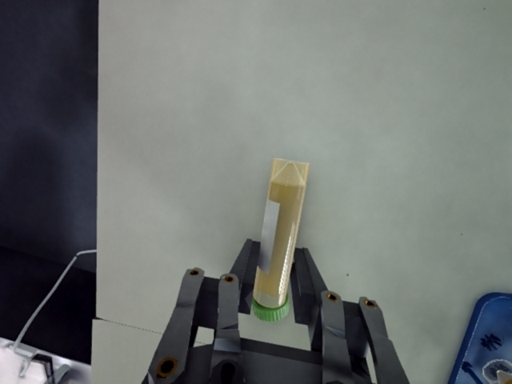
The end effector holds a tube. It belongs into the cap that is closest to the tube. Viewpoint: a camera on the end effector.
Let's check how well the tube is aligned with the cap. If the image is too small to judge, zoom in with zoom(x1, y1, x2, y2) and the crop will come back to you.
zoom(180, 170, 390, 380)
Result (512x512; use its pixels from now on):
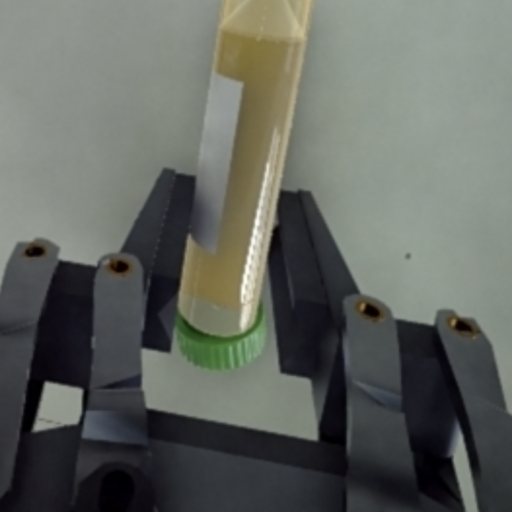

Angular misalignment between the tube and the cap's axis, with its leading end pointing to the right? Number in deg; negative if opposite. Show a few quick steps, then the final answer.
Leading end at [216, 307]
50 mm back along its center line: [238, 177]
If it were straight, that would be at [202, 174]
The difference has a component of 35.4 px to the right
At about 3.01 px/mm, that's 35.4 / 3.01 = 11.8 mm
Its rear end leans asin(11.8 / 50) = 14° that way, so its leading end points to the left
Answer: -14

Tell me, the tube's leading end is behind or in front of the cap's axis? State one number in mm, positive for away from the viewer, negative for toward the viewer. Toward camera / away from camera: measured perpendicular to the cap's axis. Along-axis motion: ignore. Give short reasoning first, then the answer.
Leading end at [216, 307], cap at [218, 310]
Gap along the axis ≈ 10.2 mm
Pushed straight in, it lands at [219, 333]
Its miss has a component of 22.5 px toward the viewer
Scale that way ≈ 1.93 px/mm
Offset = 22.5 / 1.93 = 11.7 mm
Answer: -11.7

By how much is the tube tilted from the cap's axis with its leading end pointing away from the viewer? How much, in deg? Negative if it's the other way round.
2

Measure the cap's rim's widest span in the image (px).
75 px

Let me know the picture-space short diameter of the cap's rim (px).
51 px

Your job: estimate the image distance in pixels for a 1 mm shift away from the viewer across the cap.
1.8

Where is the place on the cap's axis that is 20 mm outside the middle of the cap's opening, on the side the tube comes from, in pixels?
[213, 262]
